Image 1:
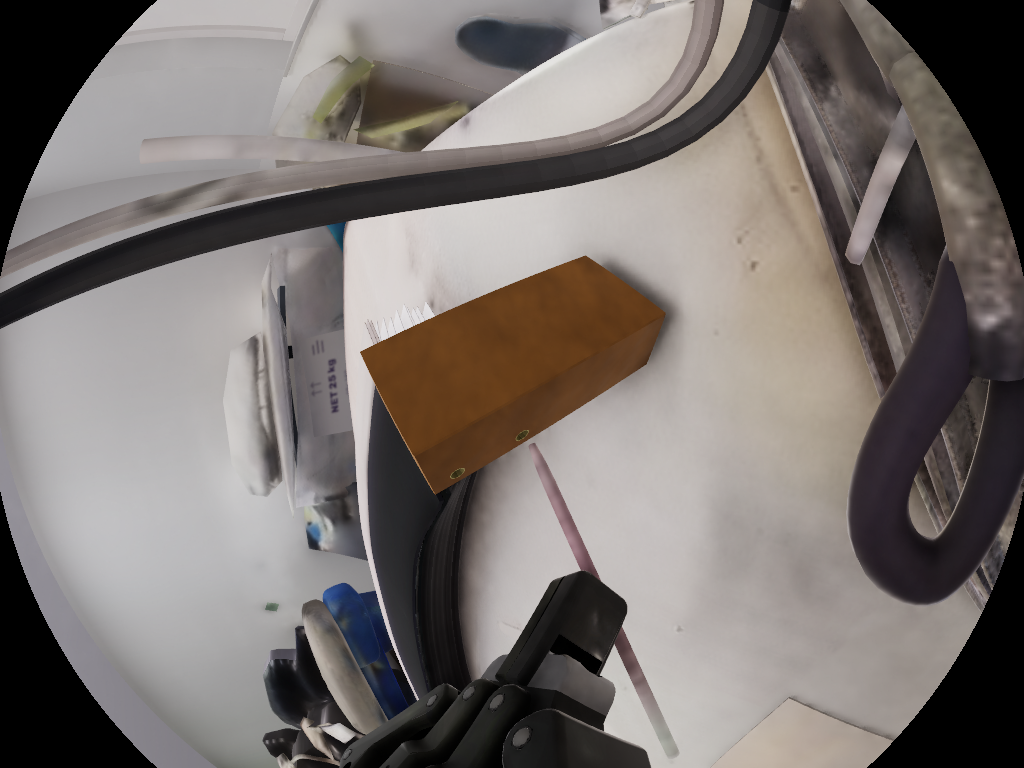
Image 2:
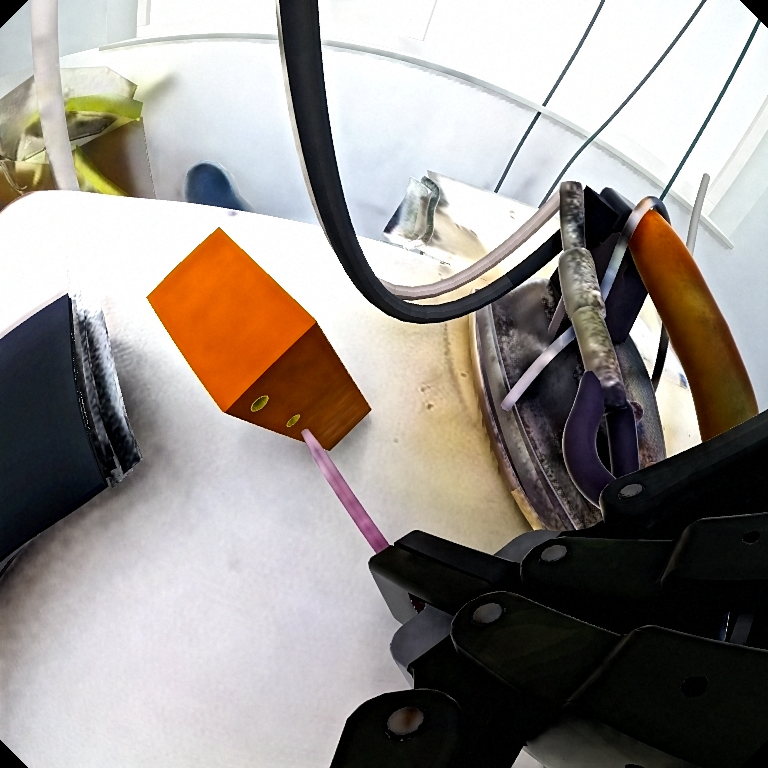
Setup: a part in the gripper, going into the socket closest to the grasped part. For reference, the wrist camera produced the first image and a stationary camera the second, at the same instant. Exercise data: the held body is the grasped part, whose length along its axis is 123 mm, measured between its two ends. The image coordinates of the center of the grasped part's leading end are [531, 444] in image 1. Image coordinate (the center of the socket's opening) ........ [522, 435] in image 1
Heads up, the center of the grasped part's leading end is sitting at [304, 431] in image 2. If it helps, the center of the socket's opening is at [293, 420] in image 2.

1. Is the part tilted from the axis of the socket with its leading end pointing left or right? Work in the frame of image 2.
right
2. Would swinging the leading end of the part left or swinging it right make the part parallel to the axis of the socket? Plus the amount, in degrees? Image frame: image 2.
9° left
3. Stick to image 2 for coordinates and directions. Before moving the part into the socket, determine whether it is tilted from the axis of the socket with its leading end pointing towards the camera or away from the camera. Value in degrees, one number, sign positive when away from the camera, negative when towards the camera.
11
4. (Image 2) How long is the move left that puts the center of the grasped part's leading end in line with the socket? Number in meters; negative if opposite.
0.000
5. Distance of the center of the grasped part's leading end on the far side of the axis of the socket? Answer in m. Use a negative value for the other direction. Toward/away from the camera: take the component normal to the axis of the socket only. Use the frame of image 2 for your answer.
0.000
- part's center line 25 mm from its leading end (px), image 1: [562, 512]
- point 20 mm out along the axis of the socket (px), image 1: [557, 479]
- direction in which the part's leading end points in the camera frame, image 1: [-0.37, -0.81, 0.46]
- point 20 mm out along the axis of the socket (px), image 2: [336, 467]
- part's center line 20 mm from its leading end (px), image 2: [338, 483]
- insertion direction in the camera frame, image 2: [-0.70, -0.67, 0.24]
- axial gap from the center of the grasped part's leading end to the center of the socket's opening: 0.005 m
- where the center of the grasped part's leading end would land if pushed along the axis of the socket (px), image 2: [294, 420]
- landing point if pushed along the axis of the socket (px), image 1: [523, 434]
